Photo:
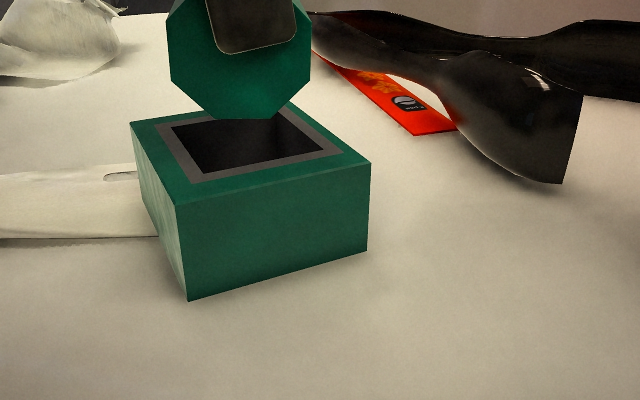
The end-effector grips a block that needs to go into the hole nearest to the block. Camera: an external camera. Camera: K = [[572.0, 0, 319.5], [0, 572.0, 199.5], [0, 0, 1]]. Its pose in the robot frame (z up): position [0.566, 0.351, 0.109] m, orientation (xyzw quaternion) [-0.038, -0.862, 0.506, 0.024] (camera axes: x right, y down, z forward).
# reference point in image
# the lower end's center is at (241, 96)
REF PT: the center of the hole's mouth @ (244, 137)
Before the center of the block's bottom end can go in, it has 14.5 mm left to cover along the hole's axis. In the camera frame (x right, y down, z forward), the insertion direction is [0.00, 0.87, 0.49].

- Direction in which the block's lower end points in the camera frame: [-0.04, 0.87, 0.49]
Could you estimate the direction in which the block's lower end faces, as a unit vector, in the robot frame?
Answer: [0.04, 0.00, -1.00]
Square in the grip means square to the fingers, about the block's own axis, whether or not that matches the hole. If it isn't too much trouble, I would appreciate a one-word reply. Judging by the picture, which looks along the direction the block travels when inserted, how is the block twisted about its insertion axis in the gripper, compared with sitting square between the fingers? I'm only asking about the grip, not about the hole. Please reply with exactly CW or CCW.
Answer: CW
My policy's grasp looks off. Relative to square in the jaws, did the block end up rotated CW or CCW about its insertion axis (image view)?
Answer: CW
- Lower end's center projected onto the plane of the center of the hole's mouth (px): (244, 138)
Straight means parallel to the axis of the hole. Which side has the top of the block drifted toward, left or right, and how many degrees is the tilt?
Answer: Right, 2°
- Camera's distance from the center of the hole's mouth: 19.5 cm
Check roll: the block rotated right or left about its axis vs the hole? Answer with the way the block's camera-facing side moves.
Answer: Left
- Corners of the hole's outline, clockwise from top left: (170, 127), (275, 109), (324, 149), (203, 173)
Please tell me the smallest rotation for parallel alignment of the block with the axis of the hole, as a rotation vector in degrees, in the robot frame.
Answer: [0, 2, 0]
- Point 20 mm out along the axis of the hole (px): (240, 79)
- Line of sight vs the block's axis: 71°
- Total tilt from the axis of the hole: 2°
